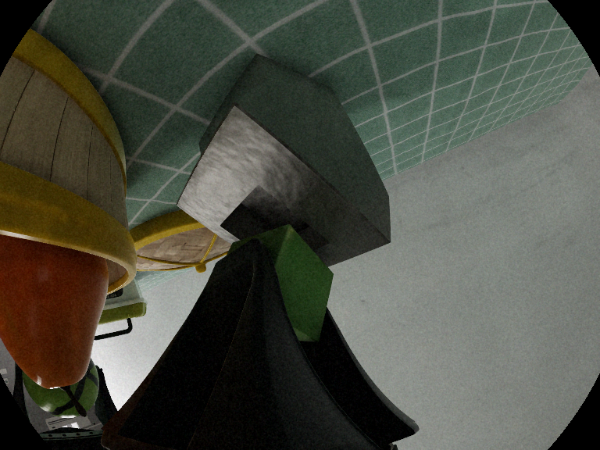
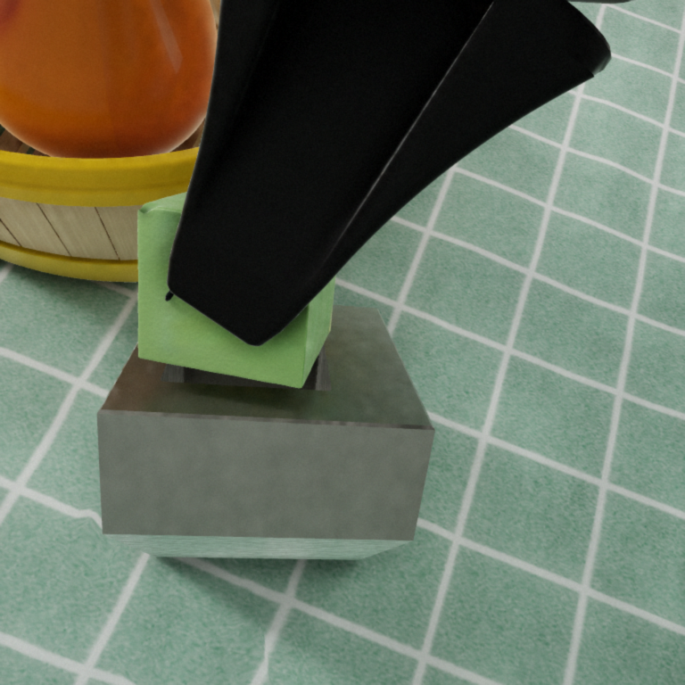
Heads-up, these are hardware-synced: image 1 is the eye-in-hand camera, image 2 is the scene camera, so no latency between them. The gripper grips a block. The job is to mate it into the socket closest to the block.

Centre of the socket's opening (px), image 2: (251, 351)
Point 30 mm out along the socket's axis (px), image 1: (245, 294)
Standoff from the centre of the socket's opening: 5.8 mm
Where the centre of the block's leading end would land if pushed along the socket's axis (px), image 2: (242, 369)
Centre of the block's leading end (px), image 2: (244, 346)
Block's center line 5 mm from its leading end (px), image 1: (279, 266)

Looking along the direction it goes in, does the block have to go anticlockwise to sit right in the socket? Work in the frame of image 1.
Yes

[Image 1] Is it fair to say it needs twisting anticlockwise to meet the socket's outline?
Yes

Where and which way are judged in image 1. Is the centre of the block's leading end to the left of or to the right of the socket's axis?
Right
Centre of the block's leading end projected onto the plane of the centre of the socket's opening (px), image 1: (286, 247)
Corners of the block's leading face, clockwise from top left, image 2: (136, 361), (198, 312), (330, 333), (302, 390)
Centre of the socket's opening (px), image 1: (270, 233)
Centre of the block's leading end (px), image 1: (282, 257)
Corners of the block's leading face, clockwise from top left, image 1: (231, 240), (290, 222), (334, 273), (277, 281)
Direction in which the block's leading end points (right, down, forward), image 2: [-0.12, 0.93, 0.35]

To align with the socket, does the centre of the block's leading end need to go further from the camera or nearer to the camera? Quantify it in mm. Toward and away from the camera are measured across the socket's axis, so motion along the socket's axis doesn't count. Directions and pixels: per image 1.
Nearer, 5.7 mm

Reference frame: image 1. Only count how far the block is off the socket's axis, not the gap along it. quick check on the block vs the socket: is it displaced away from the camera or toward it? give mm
away from the camera, 5.7 mm

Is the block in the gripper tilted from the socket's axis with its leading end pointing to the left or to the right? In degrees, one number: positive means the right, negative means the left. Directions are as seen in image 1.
1
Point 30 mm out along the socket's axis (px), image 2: (258, 231)
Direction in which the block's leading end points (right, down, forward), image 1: [0.25, -0.71, 0.65]

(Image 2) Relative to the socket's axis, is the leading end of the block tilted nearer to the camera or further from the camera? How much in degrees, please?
Nearer, 1 deg

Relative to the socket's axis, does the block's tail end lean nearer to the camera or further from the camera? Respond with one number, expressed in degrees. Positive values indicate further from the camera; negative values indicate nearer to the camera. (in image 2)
1
